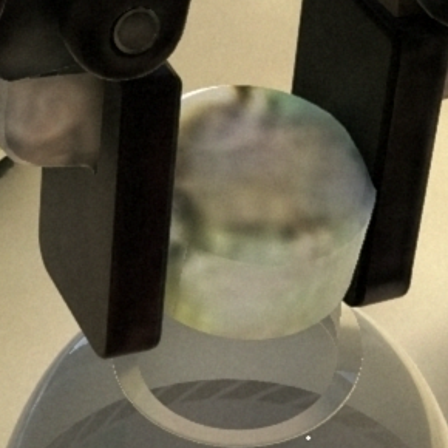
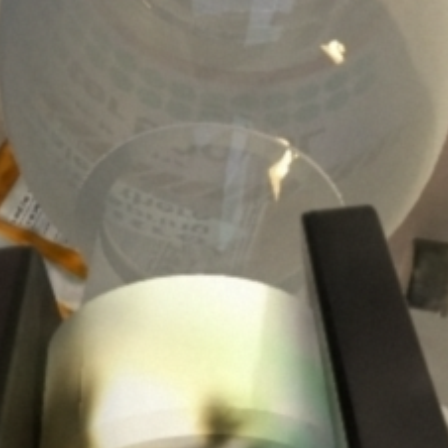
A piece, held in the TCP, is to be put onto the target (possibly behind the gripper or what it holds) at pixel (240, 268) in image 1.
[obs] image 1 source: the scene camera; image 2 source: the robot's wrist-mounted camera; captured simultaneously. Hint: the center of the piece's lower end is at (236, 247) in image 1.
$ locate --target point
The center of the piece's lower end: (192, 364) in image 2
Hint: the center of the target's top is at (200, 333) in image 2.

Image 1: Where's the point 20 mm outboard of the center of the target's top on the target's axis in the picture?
(244, 141)
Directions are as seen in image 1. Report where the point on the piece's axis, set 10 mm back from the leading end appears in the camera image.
(251, 187)
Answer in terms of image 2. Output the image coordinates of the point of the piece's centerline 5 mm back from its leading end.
(193, 410)
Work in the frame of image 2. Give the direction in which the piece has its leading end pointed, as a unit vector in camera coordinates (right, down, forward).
[-0.08, -0.77, 0.63]
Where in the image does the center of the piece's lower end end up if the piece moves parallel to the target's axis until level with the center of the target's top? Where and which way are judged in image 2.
(195, 333)
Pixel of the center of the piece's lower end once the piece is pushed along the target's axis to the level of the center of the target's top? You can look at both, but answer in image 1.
(236, 270)
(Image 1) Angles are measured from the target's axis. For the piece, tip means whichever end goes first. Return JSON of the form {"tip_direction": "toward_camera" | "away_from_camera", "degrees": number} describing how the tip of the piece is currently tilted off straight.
{"tip_direction": "away_from_camera", "degrees": 2.3}
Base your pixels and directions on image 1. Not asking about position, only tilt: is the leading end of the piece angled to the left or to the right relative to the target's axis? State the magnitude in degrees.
left, 8.1 degrees
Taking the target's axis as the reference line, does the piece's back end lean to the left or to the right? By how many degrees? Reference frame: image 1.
right, 8.1 degrees
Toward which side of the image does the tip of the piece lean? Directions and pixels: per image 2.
Left
